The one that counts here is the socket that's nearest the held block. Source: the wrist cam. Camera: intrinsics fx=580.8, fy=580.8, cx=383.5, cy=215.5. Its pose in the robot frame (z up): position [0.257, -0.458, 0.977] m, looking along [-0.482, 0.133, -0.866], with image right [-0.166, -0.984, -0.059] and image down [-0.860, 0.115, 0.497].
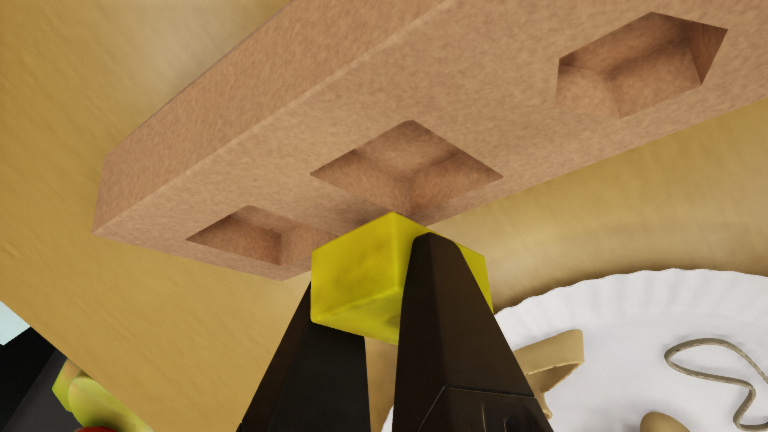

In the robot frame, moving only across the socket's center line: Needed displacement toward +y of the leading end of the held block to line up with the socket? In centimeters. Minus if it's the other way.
-0.50
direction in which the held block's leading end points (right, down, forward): [0.01, -0.88, 0.48]
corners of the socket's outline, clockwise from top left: (305, 173), (410, 118), (506, 176), (407, 216)
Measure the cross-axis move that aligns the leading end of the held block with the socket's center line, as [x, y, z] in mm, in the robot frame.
[12.0, -5.0, 8.9]
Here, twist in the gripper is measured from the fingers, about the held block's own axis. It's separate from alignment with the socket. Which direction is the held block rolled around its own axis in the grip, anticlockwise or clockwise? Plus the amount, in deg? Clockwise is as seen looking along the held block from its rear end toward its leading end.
3° anticlockwise
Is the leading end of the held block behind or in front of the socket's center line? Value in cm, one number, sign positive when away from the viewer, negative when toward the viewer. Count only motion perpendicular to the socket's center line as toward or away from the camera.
+1.53
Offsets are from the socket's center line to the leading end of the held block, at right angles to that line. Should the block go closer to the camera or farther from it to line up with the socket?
Closer
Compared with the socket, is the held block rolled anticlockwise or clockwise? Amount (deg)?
3° anticlockwise
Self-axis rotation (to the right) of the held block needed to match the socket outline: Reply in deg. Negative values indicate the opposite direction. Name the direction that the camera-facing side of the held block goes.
+3
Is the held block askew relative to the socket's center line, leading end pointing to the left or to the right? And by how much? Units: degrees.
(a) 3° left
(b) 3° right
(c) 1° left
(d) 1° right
b
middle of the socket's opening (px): (408, 175)
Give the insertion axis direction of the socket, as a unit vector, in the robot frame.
[0.60, 0.00, -0.80]
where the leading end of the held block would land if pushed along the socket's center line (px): (396, 206)
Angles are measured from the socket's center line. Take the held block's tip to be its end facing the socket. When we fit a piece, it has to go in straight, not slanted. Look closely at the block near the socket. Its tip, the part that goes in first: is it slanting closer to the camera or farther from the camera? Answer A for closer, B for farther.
B
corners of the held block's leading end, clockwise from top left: (308, 248), (392, 207), (487, 254), (403, 284)
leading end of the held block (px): (399, 251)
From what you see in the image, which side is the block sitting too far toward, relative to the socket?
The left
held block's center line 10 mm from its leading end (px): (399, 291)
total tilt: 5°
